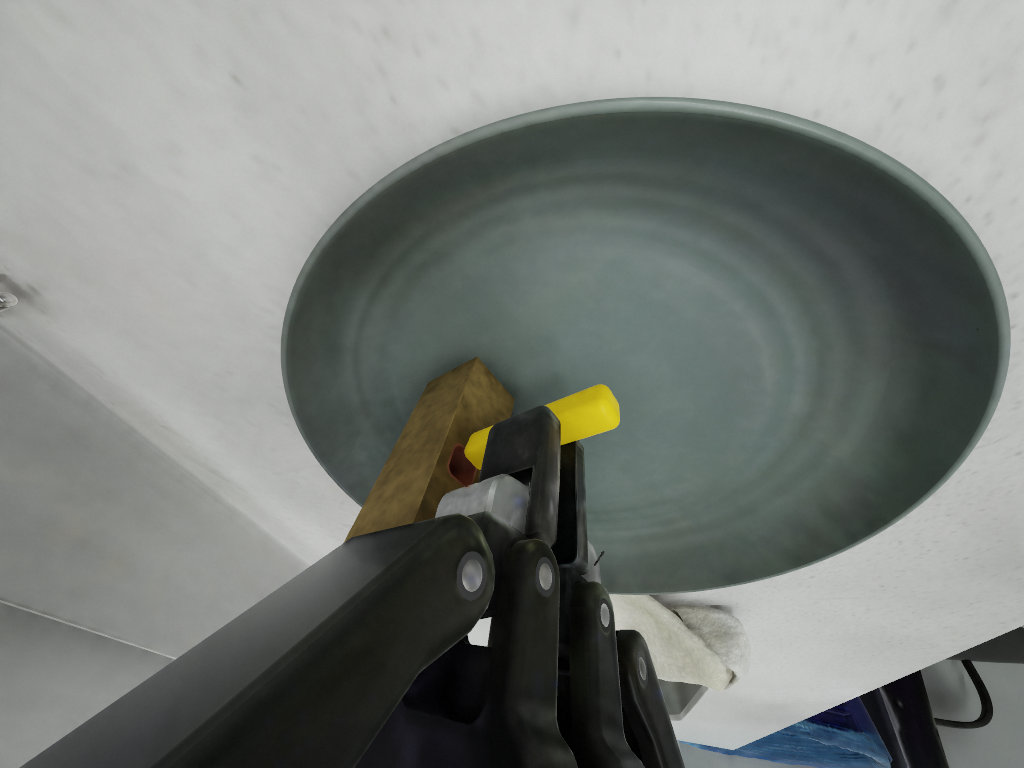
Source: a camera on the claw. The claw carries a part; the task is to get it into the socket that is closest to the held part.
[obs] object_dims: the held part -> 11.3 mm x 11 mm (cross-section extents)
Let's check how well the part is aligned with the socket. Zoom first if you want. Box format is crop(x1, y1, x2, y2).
crop(410, 390, 520, 500)
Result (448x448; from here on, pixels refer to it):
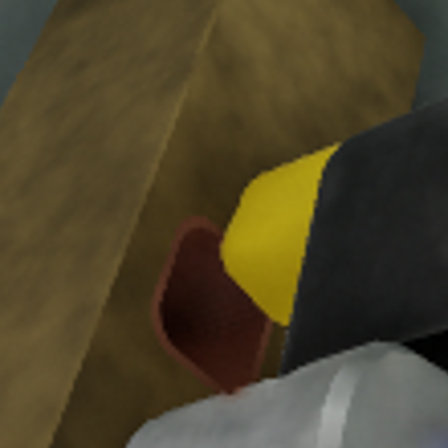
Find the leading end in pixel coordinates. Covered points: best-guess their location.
(258, 256)
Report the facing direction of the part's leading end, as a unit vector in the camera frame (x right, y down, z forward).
[-0.80, 0.36, 0.48]
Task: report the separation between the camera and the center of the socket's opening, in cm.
12.0 cm
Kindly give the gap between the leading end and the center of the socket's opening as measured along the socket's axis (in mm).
2.8 mm
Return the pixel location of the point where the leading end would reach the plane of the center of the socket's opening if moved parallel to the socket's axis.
(234, 265)
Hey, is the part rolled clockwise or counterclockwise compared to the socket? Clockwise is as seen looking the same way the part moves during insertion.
clockwise
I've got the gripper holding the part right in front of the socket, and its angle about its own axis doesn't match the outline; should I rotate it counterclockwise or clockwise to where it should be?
Rotate it 5° counterclockwise.
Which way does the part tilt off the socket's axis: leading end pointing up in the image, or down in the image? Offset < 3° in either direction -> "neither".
neither
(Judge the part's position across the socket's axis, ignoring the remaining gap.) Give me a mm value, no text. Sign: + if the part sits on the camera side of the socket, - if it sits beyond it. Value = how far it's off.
-4.0
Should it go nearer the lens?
Yes
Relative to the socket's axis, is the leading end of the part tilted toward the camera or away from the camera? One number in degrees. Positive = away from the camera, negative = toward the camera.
+1
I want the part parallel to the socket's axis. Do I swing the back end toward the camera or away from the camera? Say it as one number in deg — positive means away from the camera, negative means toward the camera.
+1
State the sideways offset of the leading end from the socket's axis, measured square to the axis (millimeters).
4.9 mm
